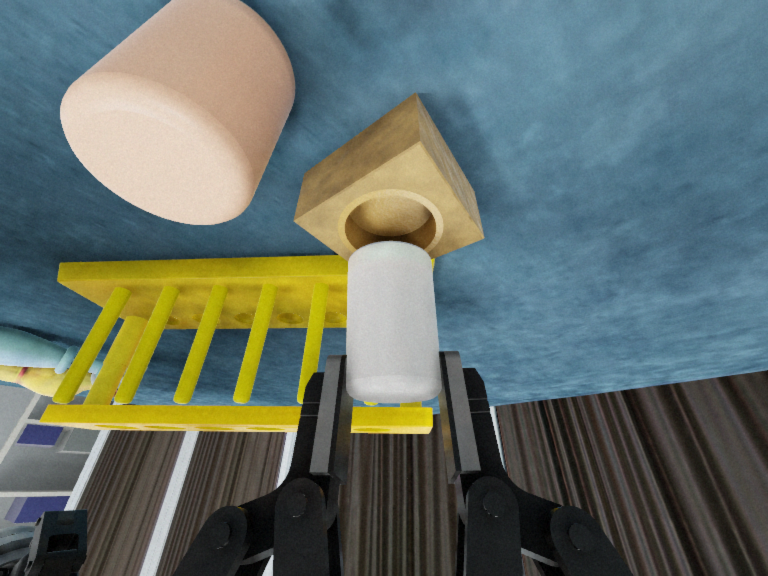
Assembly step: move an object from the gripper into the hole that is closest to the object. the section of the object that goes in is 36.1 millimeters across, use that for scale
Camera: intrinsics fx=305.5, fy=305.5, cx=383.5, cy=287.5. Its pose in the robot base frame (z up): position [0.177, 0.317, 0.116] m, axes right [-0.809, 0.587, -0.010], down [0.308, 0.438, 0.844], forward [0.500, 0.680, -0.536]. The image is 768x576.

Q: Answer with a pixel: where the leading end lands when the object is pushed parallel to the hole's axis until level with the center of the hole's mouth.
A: [389, 255]

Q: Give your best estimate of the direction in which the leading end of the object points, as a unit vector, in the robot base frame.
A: [-0.04, -0.08, -1.00]

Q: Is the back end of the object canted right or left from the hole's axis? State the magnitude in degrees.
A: 0.8° right

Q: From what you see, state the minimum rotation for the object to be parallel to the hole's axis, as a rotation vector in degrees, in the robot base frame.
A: [5, -2, 0]

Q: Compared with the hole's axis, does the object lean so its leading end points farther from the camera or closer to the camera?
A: Closer

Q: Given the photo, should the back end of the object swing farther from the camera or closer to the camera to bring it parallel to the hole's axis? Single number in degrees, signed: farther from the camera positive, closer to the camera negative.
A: -5.0

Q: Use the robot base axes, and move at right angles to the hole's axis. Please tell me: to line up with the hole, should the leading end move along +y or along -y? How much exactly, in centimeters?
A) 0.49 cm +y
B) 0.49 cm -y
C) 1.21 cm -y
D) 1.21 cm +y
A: C

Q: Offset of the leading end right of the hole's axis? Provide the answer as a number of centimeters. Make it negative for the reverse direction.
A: -0.03

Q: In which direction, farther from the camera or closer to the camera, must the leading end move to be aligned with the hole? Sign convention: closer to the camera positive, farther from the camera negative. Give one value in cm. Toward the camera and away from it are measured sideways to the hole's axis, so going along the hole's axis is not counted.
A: 1.50

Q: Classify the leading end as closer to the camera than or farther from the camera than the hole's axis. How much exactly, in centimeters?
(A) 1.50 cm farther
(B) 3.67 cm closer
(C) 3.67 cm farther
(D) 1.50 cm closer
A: A

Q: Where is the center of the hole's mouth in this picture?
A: [390, 231]

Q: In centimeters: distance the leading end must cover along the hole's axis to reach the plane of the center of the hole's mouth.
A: 0.55 cm

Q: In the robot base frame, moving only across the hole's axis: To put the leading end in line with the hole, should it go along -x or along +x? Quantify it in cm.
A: 0.89 cm -x

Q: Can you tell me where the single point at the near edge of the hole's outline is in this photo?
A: [390, 195]

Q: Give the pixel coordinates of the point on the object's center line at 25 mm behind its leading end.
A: [390, 318]

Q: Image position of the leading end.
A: [389, 265]

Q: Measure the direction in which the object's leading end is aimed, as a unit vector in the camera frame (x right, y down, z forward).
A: [-0.01, -0.89, 0.46]
